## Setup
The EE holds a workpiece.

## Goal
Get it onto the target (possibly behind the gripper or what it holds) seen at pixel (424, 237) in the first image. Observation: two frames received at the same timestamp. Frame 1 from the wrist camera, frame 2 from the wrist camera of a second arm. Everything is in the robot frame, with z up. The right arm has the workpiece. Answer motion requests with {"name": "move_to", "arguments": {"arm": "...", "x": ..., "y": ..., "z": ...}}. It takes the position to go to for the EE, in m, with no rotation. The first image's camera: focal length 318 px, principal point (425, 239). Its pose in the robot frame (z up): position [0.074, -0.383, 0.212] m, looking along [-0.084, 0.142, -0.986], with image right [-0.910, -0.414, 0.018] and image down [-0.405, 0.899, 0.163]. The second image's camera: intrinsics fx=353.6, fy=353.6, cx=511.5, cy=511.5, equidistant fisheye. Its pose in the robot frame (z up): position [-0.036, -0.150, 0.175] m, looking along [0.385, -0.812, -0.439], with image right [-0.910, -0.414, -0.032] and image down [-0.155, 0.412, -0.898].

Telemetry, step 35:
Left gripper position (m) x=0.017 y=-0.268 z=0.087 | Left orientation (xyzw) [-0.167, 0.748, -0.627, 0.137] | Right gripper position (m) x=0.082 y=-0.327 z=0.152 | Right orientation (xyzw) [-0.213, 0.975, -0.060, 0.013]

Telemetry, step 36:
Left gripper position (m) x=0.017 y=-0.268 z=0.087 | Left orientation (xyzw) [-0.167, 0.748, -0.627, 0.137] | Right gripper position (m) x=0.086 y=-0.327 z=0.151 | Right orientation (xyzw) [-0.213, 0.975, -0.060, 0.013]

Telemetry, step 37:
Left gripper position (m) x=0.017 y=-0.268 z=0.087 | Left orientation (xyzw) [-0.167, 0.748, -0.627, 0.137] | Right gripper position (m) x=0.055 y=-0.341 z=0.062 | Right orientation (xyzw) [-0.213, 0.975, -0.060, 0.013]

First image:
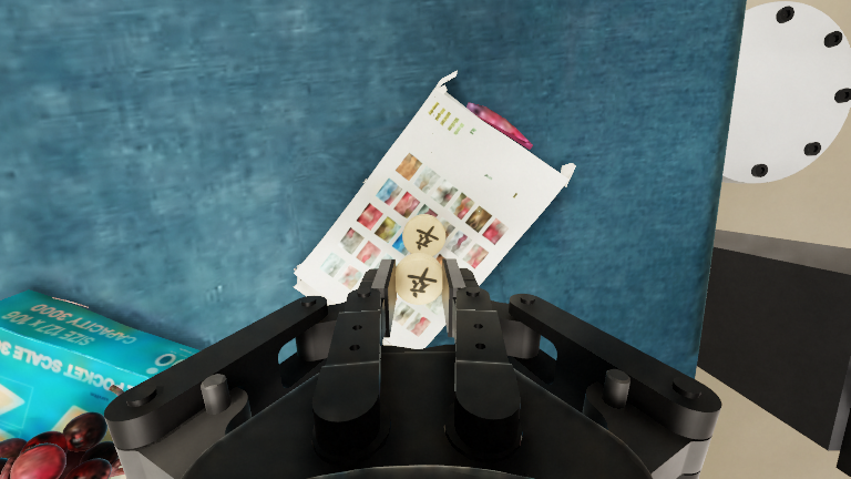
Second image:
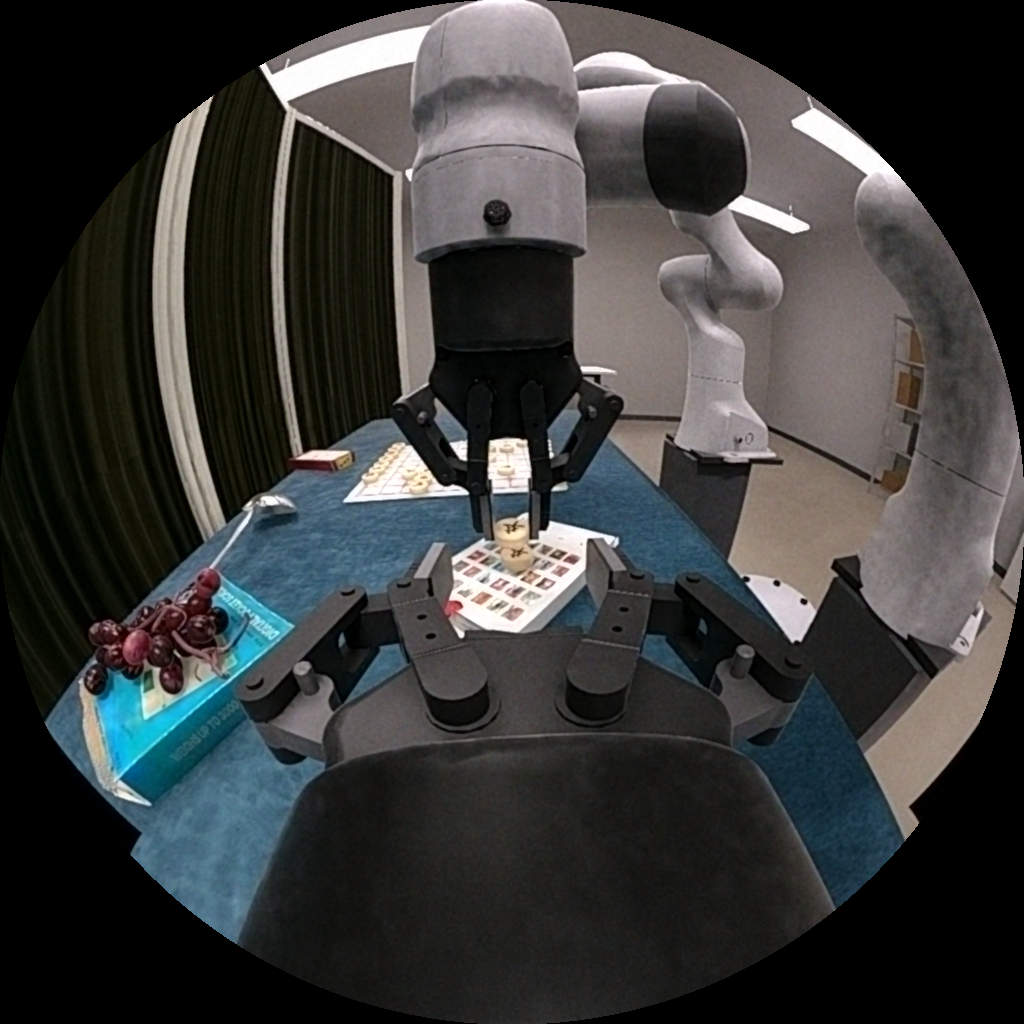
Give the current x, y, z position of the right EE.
x=0.055 y=-0.341 z=0.062
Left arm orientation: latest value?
[-0.167, 0.748, -0.627, 0.137]
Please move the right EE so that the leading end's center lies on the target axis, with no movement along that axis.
{"name": "move_to", "arguments": {"arm": "right", "x": 0.059, "y": -0.357, "z": 0.062}}
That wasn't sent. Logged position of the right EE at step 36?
x=0.086 y=-0.327 z=0.151
